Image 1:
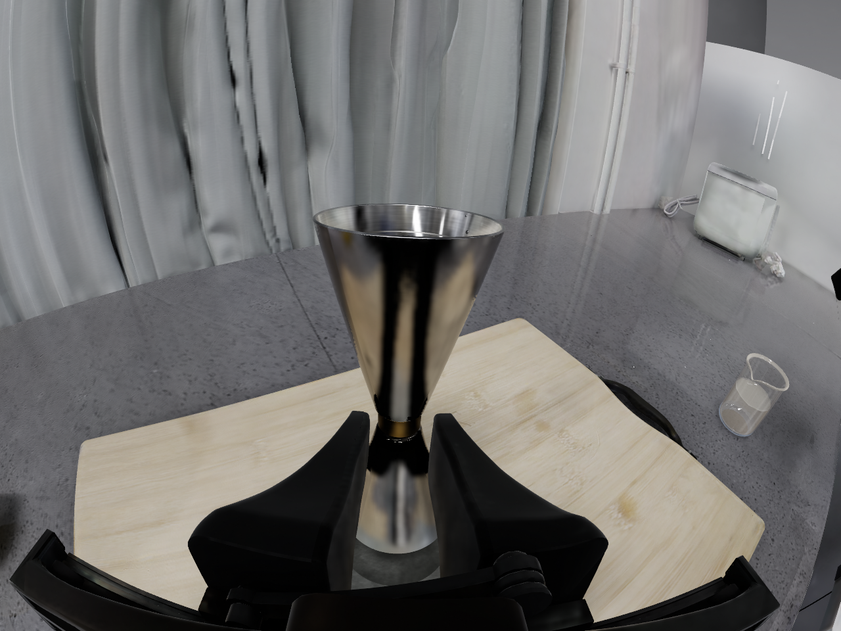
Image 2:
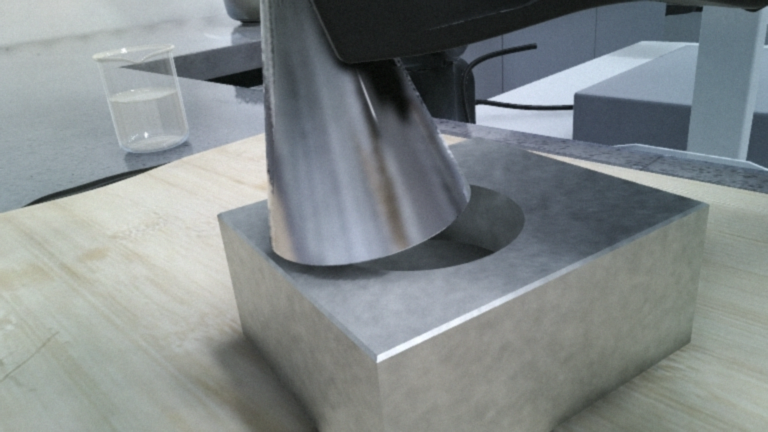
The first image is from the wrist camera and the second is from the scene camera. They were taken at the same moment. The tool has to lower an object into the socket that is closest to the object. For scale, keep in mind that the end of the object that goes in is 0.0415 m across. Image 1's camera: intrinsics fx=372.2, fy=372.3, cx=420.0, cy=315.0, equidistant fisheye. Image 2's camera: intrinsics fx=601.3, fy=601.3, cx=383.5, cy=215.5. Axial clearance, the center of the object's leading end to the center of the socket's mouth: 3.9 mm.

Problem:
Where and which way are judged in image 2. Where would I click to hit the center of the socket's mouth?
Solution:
(417, 219)
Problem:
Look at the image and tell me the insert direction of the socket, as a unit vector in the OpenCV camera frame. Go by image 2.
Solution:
[0.09, 0.91, 0.40]
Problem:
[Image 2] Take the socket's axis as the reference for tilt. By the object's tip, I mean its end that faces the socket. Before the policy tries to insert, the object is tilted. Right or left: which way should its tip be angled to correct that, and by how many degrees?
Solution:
Left, 8.5 degrees
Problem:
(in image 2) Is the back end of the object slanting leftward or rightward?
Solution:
It slants leftward.
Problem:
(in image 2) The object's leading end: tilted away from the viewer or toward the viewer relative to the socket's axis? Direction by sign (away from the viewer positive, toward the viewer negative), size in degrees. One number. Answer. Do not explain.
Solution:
+1.6
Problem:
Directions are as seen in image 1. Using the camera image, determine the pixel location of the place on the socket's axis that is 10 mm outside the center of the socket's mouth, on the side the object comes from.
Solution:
(394, 526)
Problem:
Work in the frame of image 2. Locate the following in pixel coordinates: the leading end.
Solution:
(368, 210)
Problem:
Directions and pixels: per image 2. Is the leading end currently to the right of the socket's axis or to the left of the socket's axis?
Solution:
Left
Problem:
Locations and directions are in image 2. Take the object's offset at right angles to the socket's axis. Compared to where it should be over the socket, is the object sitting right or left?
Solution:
left
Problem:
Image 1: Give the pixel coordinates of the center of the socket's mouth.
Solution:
(394, 536)
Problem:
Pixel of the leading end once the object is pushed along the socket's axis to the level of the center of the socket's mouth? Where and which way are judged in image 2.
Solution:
(370, 227)
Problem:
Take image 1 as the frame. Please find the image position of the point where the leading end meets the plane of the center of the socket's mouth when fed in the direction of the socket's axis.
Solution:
(395, 514)
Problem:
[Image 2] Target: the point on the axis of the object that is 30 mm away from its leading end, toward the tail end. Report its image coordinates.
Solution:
(328, 64)
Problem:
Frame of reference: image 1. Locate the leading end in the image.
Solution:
(396, 510)
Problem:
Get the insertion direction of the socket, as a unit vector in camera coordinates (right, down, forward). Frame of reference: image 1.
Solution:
[-0.06, 0.84, 0.55]
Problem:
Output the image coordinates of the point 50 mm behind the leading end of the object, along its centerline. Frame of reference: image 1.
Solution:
(399, 420)
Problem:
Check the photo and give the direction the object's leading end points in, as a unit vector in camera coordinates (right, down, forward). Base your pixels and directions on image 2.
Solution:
[0.23, 0.88, 0.42]
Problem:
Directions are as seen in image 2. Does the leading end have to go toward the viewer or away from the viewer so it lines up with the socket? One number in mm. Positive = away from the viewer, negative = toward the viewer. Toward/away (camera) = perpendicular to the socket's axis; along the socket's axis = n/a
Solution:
+2.0
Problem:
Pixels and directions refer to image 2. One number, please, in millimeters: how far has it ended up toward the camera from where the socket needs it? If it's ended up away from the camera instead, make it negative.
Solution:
+2.0 mm
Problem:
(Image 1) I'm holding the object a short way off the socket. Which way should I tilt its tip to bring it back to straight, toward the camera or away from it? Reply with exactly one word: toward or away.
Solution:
away
